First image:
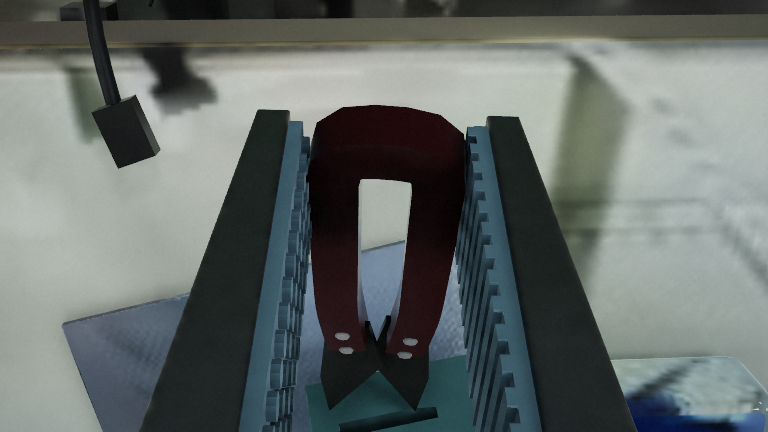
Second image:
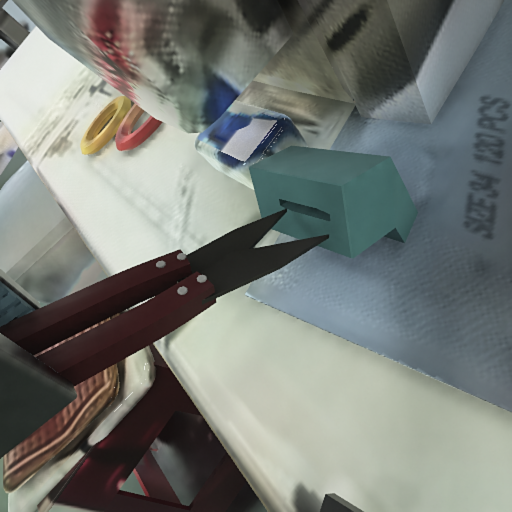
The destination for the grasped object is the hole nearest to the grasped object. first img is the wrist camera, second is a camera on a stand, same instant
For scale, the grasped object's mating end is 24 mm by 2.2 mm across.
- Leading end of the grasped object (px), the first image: (372, 408)
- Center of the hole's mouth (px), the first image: (388, 420)
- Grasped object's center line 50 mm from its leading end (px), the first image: (377, 321)
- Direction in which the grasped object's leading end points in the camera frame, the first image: [-0.03, 0.56, 0.83]
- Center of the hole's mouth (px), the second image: (303, 209)
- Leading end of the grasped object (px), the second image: (306, 222)
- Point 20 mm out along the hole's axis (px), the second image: (260, 235)
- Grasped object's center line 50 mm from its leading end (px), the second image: (179, 286)
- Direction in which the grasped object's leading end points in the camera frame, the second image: [0.81, -0.41, 0.42]
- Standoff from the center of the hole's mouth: 2 mm
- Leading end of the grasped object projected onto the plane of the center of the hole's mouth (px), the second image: (311, 219)
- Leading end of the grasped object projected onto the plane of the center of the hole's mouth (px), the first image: (373, 411)
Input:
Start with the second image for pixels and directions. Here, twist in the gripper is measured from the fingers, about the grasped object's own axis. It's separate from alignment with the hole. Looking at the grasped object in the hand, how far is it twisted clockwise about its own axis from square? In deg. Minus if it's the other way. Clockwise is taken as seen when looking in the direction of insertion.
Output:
-1
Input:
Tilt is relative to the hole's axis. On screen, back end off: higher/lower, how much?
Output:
Higher, 5°
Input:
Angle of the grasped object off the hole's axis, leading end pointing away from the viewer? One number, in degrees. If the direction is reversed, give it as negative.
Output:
-1
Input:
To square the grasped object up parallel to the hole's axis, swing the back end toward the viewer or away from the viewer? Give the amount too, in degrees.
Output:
Toward, 1°
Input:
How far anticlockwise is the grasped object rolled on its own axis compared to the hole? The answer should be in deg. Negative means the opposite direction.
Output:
-10
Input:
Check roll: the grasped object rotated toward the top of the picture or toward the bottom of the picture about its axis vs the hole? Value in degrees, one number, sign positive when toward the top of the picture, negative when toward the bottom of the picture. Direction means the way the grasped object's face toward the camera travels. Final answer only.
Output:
-10
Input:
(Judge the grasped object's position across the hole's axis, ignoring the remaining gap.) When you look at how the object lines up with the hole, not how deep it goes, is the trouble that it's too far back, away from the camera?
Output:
No
